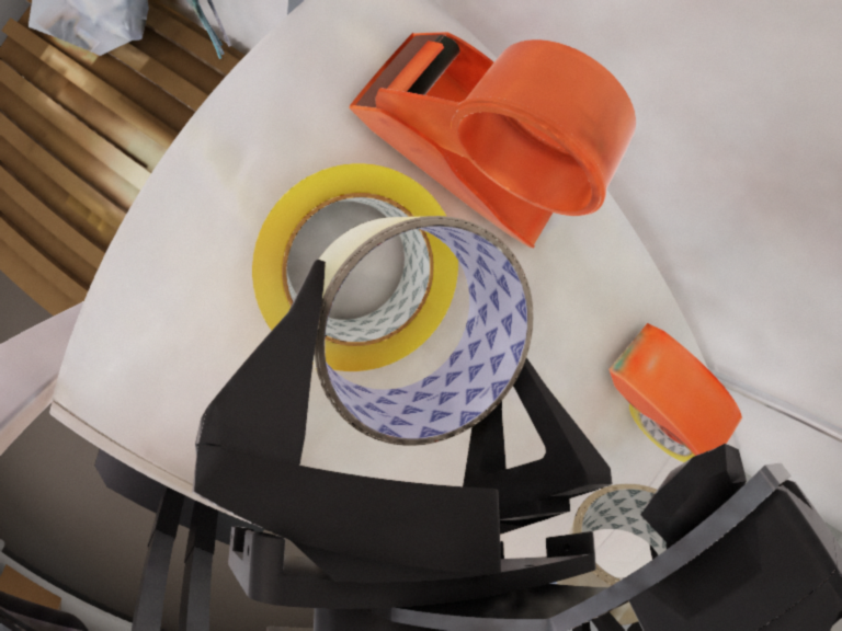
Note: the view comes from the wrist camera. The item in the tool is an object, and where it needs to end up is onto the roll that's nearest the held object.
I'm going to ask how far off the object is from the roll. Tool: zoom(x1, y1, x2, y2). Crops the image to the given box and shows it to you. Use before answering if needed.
zoom(80, 110, 550, 580)
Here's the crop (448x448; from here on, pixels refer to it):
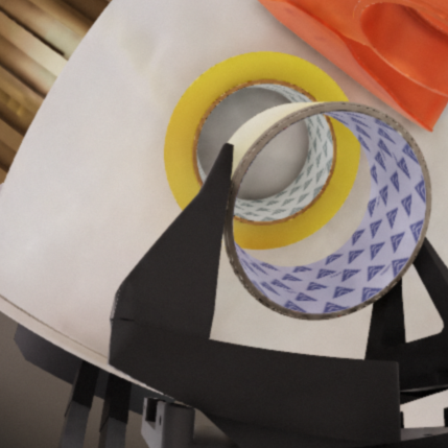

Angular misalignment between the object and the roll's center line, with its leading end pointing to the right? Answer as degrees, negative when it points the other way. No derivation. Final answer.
-2.4

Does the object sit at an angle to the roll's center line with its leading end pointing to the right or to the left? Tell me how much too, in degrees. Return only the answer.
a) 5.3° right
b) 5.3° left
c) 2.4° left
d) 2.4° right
c

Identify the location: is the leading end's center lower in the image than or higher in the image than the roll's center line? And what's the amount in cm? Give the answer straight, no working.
lower, 1.3 cm
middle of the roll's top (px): (267, 154)
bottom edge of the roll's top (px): (271, 250)
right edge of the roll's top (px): (361, 149)
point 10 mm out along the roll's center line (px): (271, 157)

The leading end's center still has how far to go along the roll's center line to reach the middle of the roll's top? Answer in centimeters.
Hard to tell from nearly end-on: about 1.7 to 3.7 cm. A look from the side would settle it.
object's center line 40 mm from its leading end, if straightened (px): (330, 218)
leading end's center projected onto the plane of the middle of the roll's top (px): (283, 177)
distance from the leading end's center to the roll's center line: 1.6 cm
